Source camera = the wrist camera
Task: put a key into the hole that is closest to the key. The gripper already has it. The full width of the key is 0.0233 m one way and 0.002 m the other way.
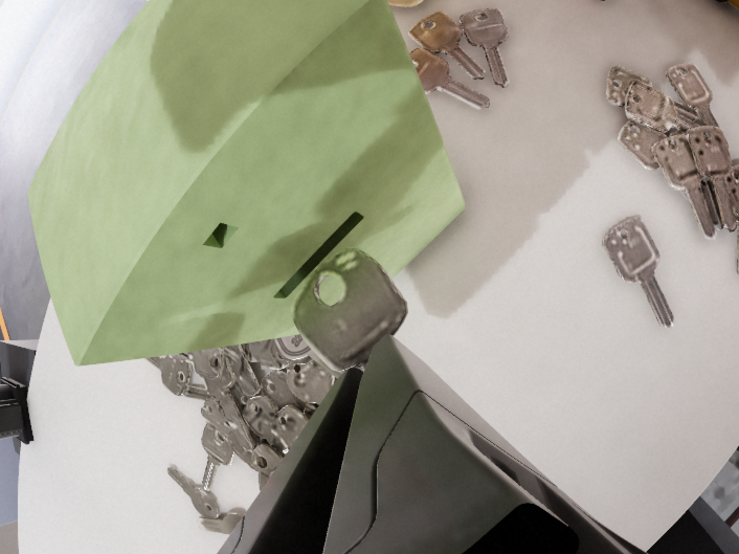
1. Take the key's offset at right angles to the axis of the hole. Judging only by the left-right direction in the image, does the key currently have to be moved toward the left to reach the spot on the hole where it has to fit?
No
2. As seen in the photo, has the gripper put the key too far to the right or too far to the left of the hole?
It has put it too far to the left.
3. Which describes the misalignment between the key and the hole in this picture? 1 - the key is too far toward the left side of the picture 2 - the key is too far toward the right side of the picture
1
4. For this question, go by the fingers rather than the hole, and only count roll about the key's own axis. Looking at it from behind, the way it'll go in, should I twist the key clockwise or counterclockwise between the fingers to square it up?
counterclockwise
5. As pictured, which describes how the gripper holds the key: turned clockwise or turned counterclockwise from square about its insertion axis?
It's held turned clockwise from square.
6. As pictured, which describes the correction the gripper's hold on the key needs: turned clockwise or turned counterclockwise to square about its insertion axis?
It needs to be turned counterclockwise.
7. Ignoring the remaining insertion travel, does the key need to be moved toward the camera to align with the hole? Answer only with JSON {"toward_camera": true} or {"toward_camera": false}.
{"toward_camera": false}
